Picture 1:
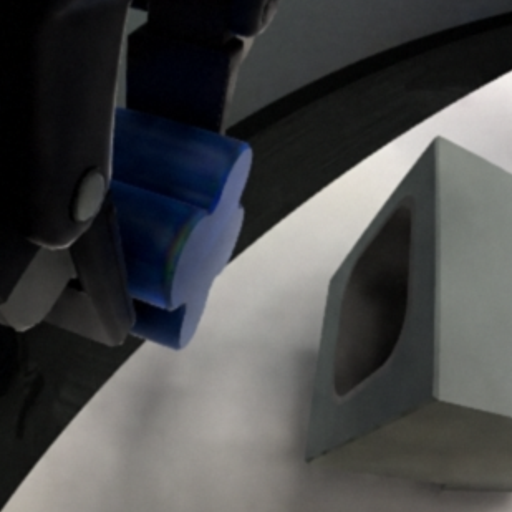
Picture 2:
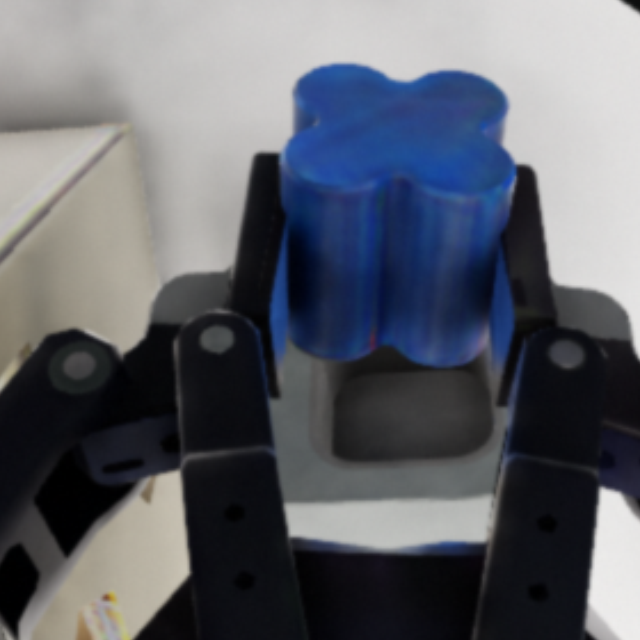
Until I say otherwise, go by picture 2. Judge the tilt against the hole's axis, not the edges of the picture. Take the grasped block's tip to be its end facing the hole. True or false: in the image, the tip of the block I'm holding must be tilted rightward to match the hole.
True
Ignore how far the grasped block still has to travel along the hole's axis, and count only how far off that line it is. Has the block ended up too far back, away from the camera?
No
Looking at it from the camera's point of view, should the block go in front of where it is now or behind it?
behind
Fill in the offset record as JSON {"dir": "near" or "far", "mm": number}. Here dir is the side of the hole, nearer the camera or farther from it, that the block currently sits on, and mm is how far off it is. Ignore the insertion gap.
{"dir": "near", "mm": 2}
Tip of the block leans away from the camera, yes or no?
No
